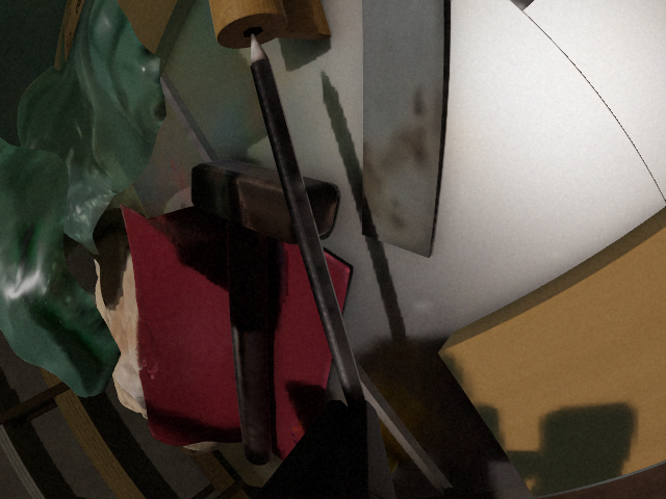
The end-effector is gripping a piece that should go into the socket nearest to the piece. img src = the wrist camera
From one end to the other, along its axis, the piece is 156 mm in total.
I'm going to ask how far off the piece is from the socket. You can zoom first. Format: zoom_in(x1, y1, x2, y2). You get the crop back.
zoom_in(190, 0, 310, 120)
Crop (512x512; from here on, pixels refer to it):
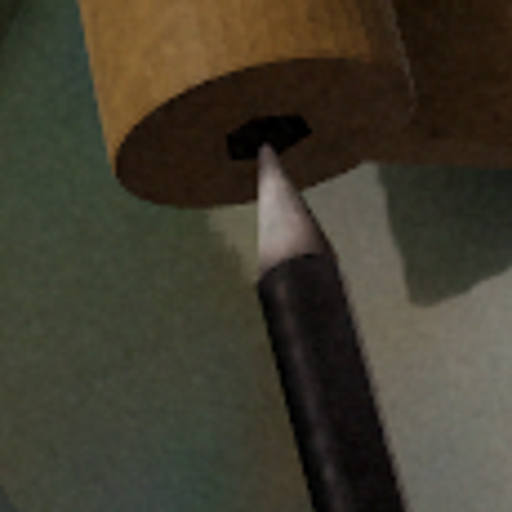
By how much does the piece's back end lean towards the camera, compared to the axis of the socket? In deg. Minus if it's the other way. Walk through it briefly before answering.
If it were straight, the piece would be seen about 63° from end-on
It's seen about 59° from end-on
Its back end leans 63 - 59 = 4° towards the camera, so its leading end points away from the camera
=> 4
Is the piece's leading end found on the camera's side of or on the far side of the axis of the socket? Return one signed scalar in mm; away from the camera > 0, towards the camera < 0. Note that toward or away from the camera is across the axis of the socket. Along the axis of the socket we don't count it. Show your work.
Leading end at (266, 147), socket at (264, 137)
Gap along the axis ≈ 5.9 mm
Pushed straight in, it lands at (252, 88)
Its miss has a component of 50.4 px towards the camera
Scale that way ≈ 5.36 px/mm
Offset = 50.4 / 5.36 = 9.4 mm
=> -9.4
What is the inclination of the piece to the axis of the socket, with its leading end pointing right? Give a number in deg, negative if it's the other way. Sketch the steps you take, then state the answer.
Leading end at (266, 147)
30 mm back along its center line: (352, 473)
If it were straight, that would be at (348, 482)
The difference has a component of 5.5 px right
At about 13.35 px/mm, that's 5.5 / 13.35 = 0.4 mm
Its back end leans asin(0.4 / 30) = 1° that way, so its leading end points left
=> -1
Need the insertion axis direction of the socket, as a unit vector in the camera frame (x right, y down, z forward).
[-0.25, -0.95, -0.19]
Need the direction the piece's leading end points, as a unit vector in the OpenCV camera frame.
[-0.27, -0.96, -0.12]
